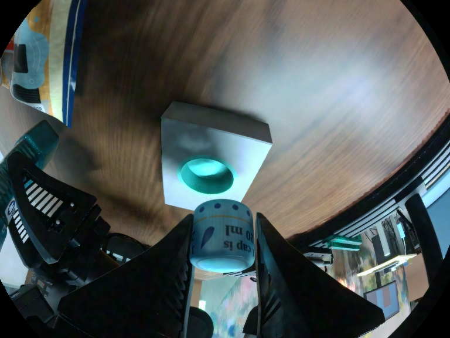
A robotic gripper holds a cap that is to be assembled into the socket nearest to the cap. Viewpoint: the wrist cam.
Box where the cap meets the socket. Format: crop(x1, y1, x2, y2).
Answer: crop(150, 110, 350, 310)
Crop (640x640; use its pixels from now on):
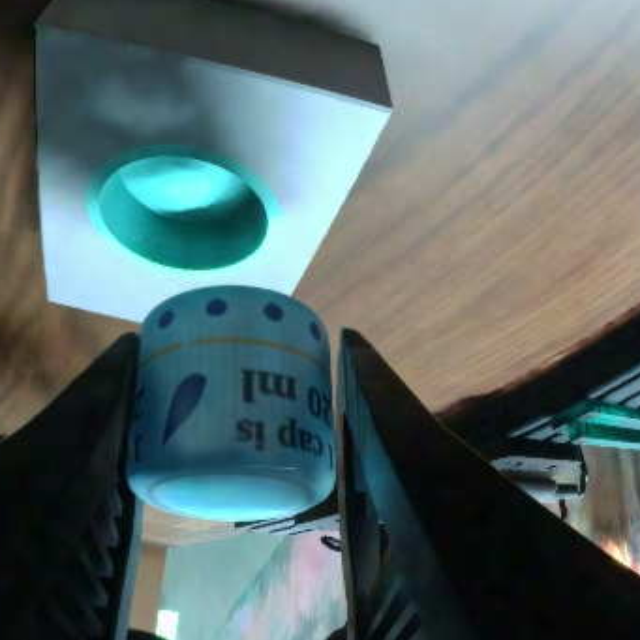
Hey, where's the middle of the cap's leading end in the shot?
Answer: [233, 340]
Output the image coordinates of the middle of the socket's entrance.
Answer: [182, 219]
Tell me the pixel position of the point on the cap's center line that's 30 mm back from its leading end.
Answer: [230, 498]
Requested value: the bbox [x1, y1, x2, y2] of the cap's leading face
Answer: [139, 280, 327, 385]
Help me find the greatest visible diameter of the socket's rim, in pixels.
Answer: 170 px
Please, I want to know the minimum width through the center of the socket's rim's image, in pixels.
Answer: 110 px
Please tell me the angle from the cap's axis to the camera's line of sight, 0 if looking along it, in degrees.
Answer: 56°
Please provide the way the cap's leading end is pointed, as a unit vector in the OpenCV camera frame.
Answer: [0.01, -0.65, 0.76]
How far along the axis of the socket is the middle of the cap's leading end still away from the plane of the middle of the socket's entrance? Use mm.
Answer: 29 mm
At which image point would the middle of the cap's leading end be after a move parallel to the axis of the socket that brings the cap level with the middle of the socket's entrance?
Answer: [246, 219]
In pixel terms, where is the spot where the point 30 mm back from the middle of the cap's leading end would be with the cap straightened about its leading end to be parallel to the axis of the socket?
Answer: [215, 502]
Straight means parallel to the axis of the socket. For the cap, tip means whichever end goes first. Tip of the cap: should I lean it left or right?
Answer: Right.
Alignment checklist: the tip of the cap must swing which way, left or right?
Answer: right
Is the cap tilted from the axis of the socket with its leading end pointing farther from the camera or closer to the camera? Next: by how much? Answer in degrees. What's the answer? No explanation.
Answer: farther, 6°
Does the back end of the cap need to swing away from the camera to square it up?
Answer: Yes
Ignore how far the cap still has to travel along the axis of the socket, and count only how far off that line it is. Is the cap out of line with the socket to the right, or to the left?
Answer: right
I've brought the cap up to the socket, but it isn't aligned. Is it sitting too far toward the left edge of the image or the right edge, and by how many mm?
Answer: The right edge, 14 mm
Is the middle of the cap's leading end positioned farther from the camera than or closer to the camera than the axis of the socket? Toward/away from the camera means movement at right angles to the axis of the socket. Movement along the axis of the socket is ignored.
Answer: closer
